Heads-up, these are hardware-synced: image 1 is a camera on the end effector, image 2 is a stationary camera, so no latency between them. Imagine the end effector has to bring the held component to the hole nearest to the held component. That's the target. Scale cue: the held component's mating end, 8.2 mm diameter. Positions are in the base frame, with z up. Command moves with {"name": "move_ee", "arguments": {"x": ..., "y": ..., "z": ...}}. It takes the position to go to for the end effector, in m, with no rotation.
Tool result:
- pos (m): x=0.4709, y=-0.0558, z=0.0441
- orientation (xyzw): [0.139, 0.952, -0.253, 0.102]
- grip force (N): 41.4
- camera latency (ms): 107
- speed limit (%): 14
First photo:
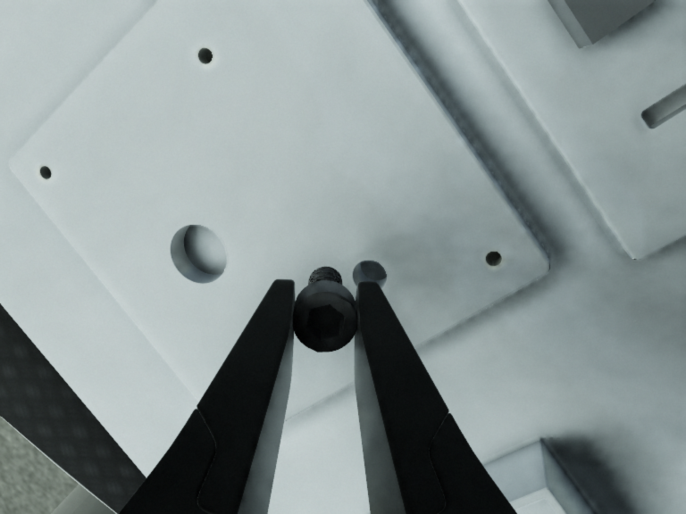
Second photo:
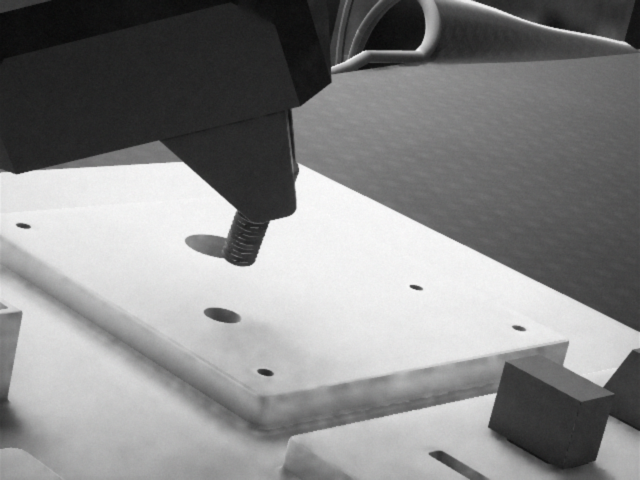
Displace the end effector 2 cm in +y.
{"name": "move_ee", "arguments": {"x": 0.4709, "y": -0.0358, "z": 0.0441}}
